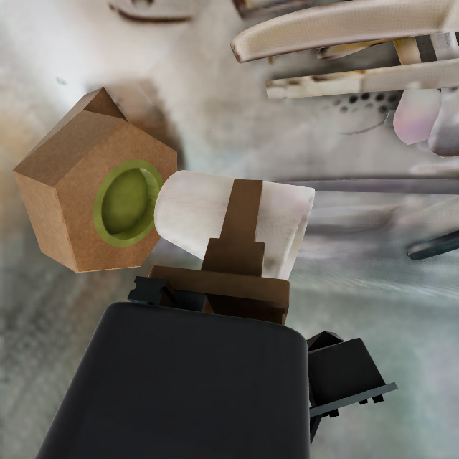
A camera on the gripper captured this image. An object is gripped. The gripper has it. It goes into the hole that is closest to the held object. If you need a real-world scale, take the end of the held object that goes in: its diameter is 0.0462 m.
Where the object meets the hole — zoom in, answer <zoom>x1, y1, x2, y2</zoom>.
<zoom>50, 30, 330, 310</zoom>
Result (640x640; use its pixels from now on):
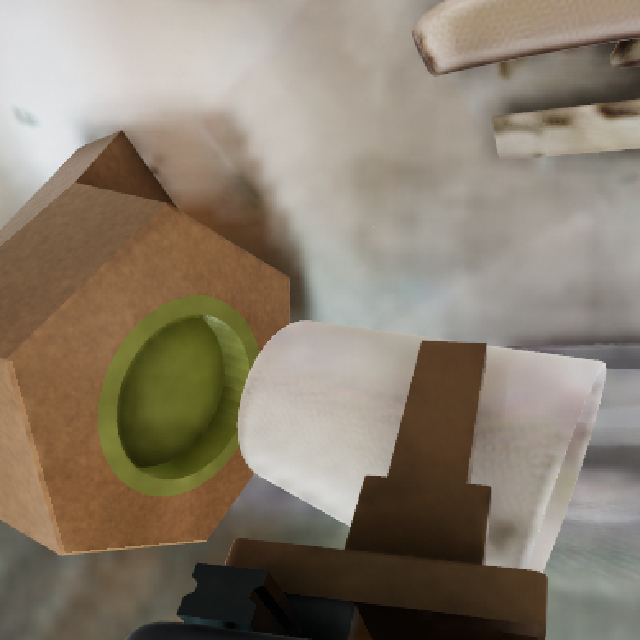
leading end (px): [290, 400]
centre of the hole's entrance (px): [191, 399]
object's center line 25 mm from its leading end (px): [370, 427]
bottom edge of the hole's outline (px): [161, 479]
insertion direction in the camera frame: [-0.87, -0.32, 0.38]
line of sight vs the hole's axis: 47°
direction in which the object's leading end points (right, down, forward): [-0.89, -0.31, 0.33]
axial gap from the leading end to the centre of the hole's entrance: 35 mm
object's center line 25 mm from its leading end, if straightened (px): [367, 427]
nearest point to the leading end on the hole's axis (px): [284, 435]
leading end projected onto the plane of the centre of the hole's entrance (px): [194, 366]
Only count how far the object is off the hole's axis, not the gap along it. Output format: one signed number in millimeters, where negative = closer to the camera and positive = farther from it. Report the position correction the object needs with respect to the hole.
4
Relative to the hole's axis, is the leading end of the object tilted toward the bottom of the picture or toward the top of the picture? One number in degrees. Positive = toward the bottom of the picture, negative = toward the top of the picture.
1
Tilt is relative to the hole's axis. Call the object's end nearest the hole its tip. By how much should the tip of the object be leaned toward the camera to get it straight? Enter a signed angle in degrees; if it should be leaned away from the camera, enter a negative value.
-3°
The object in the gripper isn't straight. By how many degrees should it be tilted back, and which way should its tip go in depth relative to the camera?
3°, tip away from the camera
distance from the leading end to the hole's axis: 10 mm
